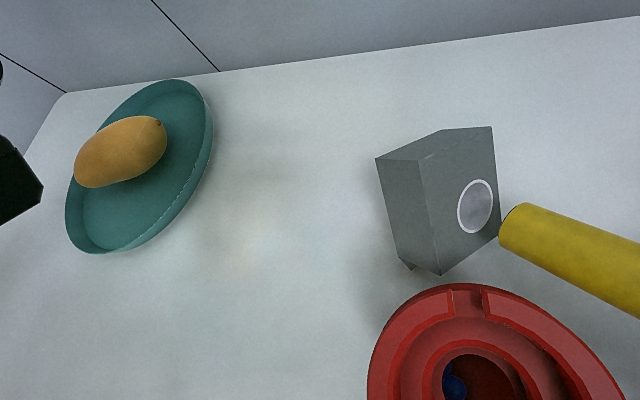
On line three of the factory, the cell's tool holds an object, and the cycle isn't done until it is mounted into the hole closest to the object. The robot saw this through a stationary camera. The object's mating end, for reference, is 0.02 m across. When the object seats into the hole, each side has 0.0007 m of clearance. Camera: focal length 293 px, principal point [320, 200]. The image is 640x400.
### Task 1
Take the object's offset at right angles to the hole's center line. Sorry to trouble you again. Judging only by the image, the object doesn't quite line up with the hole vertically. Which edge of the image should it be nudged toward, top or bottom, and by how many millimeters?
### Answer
Top, 4.3 mm
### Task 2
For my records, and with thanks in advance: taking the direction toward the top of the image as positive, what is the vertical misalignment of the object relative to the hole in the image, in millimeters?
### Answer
-4.3 mm
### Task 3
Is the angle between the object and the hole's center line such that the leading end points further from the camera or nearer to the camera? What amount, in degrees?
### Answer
Nearer, 1.9°
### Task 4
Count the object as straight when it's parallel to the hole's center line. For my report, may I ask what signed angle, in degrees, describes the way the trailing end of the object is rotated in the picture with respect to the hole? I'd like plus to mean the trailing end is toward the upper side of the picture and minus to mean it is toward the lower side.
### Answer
-12.5°
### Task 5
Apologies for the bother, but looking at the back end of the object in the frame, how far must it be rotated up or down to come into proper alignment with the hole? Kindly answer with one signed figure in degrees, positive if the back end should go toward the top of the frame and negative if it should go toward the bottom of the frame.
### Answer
+12.5°
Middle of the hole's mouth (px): [475, 206]
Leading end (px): [514, 224]
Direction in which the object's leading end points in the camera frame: [-0.43, -0.37, 0.82]
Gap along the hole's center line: 17.0 mm
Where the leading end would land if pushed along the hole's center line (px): [474, 216]
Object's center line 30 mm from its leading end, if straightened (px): [616, 247]
